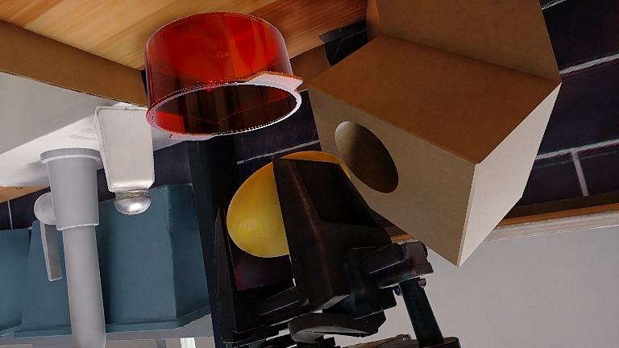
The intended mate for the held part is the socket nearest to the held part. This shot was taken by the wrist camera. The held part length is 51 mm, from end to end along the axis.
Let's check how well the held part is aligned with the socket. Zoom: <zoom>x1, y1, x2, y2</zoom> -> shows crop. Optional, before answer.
<zoom>180, 40, 470, 330</zoom>
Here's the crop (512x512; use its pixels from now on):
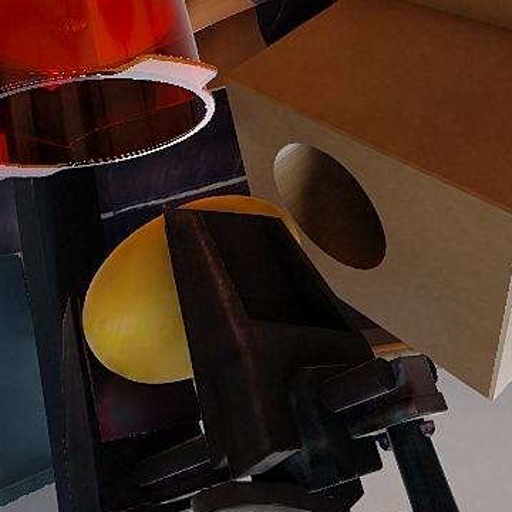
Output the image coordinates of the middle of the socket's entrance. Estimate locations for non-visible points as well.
(327, 208)
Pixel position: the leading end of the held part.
(288, 224)
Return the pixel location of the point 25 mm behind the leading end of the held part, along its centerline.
(198, 283)
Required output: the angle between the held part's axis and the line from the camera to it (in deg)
68.0
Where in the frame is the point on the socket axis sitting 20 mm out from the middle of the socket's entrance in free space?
(265, 259)
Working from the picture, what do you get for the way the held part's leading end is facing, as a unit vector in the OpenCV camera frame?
[0.81, -0.51, 0.29]
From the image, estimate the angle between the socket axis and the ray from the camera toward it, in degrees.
60.9
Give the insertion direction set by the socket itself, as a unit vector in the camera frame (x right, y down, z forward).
[0.74, -0.58, 0.35]
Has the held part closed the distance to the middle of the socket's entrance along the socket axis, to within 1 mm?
No
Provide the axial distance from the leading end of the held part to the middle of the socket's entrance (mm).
10.1
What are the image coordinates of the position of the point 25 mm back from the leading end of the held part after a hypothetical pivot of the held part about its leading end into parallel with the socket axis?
(206, 291)
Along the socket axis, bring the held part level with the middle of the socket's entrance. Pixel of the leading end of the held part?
(319, 200)
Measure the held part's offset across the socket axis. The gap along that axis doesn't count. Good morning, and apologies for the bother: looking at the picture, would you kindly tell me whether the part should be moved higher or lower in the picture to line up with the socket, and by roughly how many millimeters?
Lower, by 2.7 mm
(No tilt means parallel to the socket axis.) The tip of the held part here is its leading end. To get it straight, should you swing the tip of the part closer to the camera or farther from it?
farther
